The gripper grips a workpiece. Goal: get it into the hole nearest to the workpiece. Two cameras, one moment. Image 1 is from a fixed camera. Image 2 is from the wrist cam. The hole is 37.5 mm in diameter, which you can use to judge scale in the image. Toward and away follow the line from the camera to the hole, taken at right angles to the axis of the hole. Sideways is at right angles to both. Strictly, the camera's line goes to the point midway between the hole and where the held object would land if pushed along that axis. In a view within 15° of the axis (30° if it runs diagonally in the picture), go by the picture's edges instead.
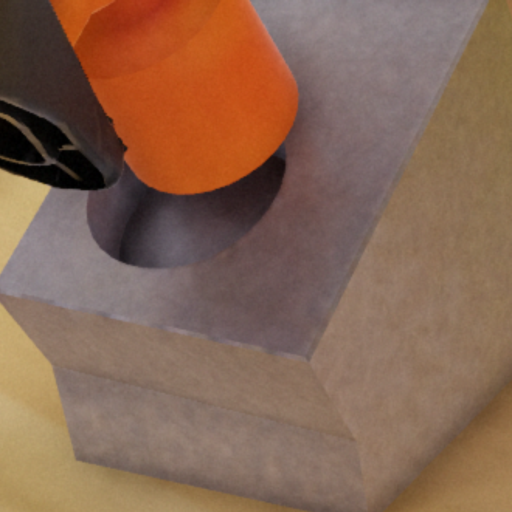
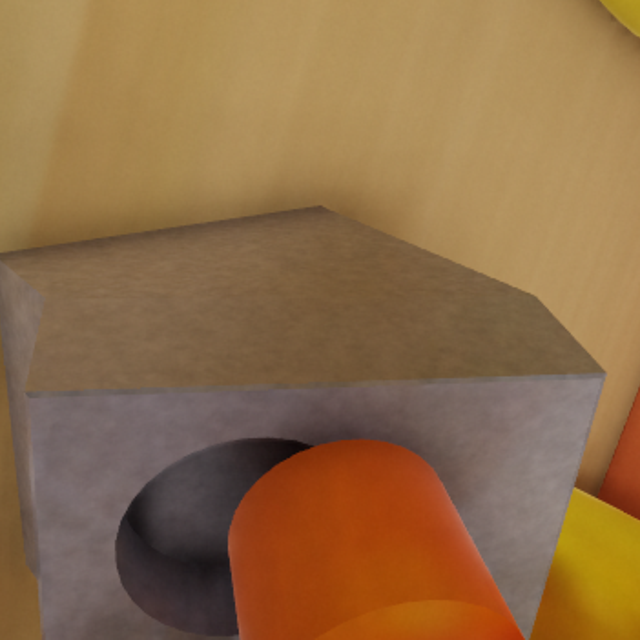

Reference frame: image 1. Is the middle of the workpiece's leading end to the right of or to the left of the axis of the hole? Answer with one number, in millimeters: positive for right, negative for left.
+9.5
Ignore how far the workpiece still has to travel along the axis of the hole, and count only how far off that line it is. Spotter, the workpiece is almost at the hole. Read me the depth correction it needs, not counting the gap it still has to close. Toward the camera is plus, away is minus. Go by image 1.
+9.9 mm
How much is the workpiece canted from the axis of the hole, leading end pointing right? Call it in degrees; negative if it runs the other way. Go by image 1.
0
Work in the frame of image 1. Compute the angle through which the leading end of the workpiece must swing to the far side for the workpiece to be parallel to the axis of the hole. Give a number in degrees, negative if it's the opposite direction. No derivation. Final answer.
0
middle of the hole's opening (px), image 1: x=184, y=182
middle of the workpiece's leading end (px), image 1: x=210, y=119
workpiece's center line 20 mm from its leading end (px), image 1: x=166, y=44
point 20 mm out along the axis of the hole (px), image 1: x=138, y=108
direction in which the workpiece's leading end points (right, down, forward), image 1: [0.38, 0.52, 0.76]
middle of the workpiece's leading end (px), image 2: x=340, y=529
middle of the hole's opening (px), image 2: x=247, y=543
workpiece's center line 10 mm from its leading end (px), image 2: x=355, y=581
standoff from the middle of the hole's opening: 0.3 mm
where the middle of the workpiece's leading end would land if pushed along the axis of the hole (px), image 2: x=340, y=527
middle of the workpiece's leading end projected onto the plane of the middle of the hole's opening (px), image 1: x=210, y=120
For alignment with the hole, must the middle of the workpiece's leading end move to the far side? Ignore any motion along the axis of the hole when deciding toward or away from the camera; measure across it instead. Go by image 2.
no
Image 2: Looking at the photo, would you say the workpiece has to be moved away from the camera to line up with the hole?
No
